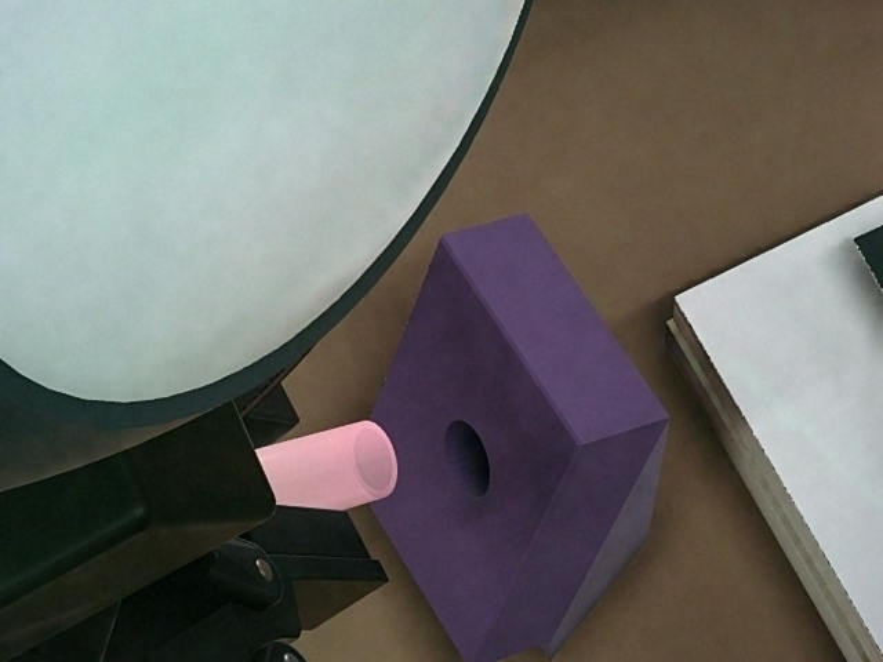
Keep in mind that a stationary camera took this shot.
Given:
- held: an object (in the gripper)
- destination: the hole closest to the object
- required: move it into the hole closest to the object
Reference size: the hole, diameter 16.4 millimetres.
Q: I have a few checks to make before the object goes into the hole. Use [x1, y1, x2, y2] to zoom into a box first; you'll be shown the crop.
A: [230, 230, 650, 650]
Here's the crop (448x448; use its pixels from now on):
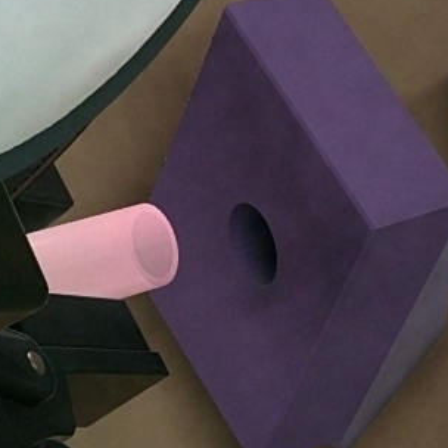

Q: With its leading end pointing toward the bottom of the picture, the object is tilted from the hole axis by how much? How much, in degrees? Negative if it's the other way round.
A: 1

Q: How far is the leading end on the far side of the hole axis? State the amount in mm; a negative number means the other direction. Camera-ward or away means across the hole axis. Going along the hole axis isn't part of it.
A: -8

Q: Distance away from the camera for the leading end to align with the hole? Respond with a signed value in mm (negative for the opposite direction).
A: 8

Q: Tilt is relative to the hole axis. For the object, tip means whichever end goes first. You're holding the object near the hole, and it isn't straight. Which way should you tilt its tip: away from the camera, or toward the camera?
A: toward

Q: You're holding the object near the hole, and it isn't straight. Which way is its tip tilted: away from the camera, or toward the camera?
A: away
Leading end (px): [152, 244]
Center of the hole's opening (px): [252, 244]
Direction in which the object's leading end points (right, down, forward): [0.78, -0.20, 0.60]
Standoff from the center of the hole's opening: 25 mm
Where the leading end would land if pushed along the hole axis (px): [265, 210]
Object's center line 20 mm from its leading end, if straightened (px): [56, 273]
